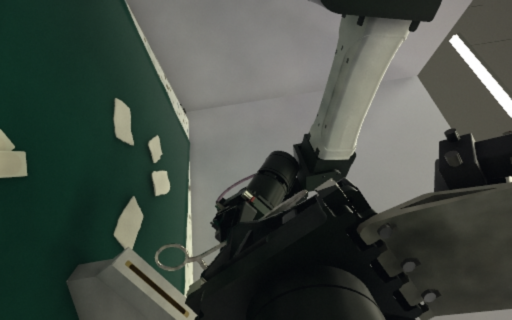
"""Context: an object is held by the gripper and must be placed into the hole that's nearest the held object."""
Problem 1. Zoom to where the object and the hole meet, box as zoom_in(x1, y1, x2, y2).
zoom_in(90, 10, 400, 320)
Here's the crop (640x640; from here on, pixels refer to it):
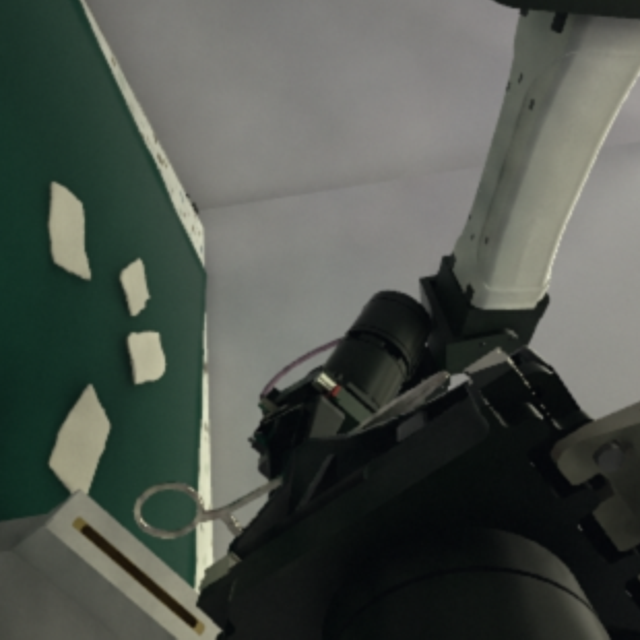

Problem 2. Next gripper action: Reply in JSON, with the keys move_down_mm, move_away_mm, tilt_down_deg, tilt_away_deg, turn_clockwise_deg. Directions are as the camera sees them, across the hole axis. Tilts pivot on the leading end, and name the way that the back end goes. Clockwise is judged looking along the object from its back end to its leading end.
{"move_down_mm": -3.9, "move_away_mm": 6.1, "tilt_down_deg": 9, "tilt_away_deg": -26, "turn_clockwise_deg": 0}
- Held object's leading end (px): (180, 568)
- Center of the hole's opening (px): (141, 577)
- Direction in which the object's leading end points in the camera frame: [-0.80, 0.60, 0.04]
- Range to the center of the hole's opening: 28.4 cm
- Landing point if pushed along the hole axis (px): (131, 591)
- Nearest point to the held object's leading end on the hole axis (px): (189, 553)
